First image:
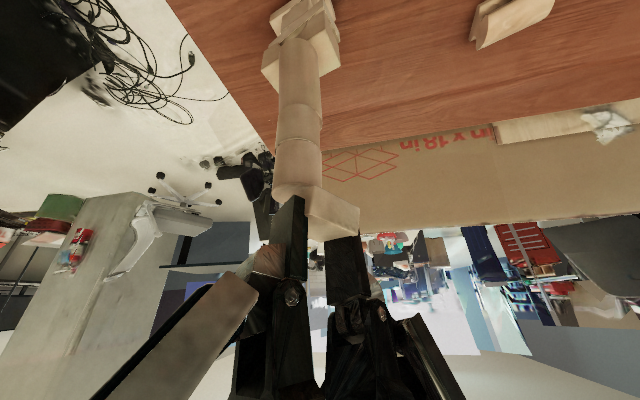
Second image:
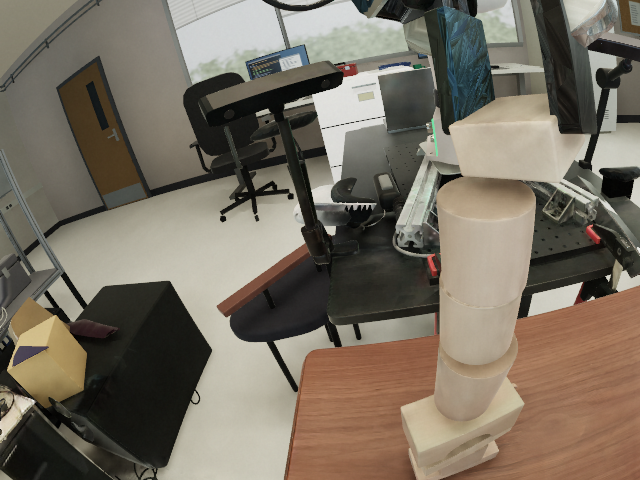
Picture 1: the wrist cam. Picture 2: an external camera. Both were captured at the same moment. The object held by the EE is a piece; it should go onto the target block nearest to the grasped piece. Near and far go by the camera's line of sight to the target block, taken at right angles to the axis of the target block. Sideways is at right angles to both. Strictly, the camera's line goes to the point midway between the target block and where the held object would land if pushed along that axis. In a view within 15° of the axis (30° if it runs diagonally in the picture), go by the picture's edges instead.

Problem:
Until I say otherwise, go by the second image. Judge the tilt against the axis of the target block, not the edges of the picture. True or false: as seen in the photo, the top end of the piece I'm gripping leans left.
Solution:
True
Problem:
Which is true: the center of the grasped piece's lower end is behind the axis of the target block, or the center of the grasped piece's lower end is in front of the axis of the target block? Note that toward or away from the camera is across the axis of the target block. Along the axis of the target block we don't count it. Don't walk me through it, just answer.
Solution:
behind
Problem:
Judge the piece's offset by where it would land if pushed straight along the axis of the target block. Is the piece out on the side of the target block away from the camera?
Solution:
Yes
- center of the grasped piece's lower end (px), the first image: x=320, y=204
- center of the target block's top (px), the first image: x=296, y=196
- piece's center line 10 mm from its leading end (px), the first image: x=317, y=222
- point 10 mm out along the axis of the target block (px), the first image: x=296, y=212
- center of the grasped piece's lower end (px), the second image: x=527, y=157
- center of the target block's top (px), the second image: x=486, y=193
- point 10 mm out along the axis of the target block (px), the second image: x=485, y=159
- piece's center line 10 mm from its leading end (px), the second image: x=521, y=123
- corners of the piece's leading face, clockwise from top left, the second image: x=460, y=177, x=504, y=140, x=586, y=141, x=560, y=185
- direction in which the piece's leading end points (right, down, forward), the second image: [0.39, 0.82, 0.41]
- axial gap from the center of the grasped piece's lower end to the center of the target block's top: 7.9 mm
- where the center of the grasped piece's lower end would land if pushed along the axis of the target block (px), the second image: x=527, y=183
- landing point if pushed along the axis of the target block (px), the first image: x=320, y=191
